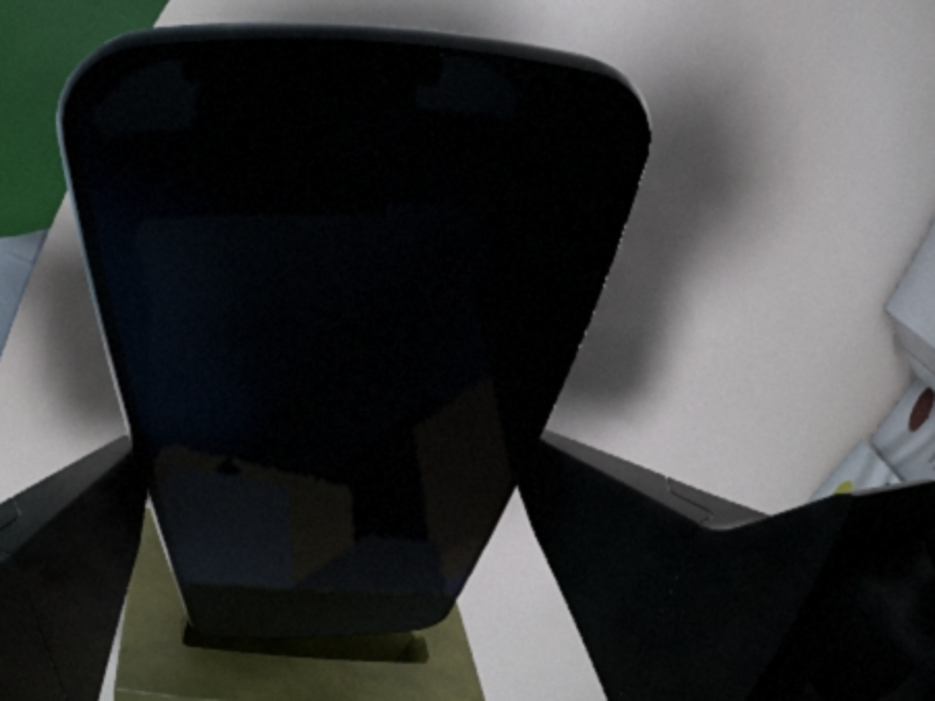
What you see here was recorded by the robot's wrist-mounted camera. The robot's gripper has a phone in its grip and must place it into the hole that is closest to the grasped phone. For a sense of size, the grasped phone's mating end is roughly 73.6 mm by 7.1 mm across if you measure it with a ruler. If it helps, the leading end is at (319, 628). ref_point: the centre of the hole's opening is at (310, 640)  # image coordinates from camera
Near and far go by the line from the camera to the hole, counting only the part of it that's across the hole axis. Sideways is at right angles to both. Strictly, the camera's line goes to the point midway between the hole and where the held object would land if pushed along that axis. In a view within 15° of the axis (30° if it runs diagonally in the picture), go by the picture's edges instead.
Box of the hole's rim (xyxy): [179, 609, 430, 663]
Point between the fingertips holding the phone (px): (326, 457)
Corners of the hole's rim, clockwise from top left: (182, 609), (423, 630), (430, 663), (179, 645)
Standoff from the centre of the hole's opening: 9.4 mm
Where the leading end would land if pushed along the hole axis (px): (310, 645)
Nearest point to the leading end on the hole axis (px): (319, 623)
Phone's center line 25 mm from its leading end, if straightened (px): (346, 577)

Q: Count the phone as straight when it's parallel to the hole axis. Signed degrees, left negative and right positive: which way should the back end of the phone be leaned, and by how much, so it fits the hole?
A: +7.7°

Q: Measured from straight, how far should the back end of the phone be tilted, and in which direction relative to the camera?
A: 16.2°, away from the camera

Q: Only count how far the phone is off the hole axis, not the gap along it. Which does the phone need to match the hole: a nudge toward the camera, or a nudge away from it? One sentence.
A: It needs a nudge away from the camera.

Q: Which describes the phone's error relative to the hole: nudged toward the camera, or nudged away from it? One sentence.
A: It's nudged toward the camera.
